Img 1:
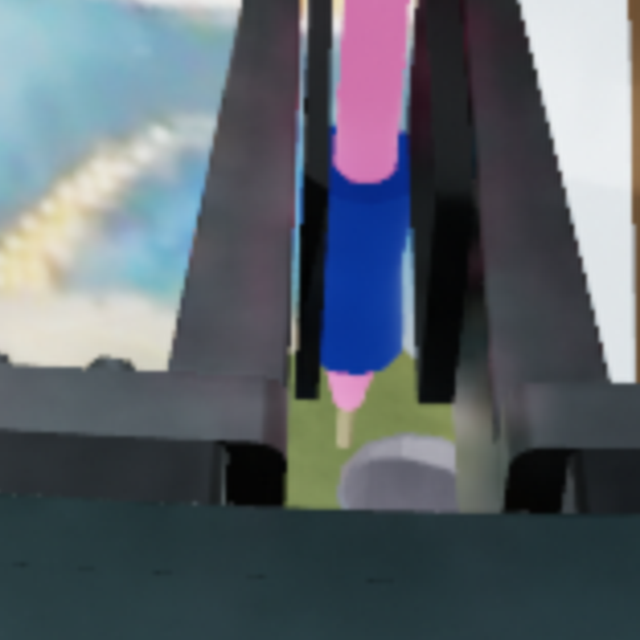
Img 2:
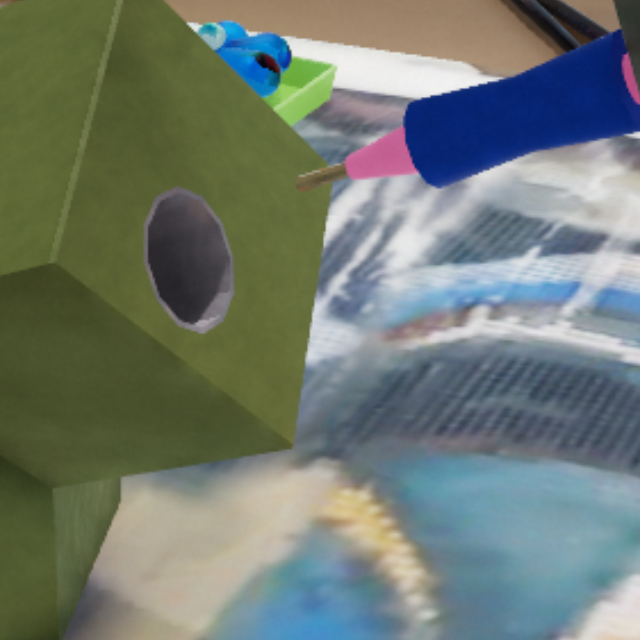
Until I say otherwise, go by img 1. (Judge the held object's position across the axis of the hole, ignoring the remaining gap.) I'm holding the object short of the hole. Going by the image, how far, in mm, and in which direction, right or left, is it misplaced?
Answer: 8.5 mm, left
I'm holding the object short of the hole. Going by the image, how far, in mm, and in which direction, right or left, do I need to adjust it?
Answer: 8.5 mm, right
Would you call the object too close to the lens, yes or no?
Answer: Yes
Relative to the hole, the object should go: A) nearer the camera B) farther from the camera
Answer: B
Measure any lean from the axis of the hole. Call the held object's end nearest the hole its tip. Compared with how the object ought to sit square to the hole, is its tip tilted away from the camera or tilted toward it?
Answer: Away from the camera
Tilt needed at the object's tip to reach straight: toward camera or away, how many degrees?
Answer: Toward, 3°
